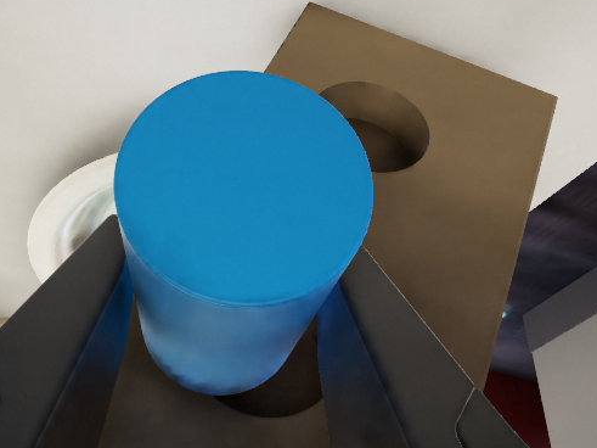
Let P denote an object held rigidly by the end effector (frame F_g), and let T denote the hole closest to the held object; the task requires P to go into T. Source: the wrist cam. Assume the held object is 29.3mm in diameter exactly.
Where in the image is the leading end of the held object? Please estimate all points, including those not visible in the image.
(219, 317)

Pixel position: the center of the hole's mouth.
(265, 343)

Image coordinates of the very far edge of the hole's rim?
(280, 279)

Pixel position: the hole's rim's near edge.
(248, 414)

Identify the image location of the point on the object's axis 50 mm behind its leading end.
(238, 213)

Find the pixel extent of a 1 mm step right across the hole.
5.1

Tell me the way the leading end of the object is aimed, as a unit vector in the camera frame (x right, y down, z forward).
[-0.09, 0.34, 0.94]

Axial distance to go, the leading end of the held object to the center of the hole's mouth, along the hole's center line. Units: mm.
6 mm

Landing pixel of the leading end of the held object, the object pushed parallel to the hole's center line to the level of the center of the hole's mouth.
(217, 331)

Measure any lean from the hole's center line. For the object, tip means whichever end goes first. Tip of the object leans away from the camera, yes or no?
Yes
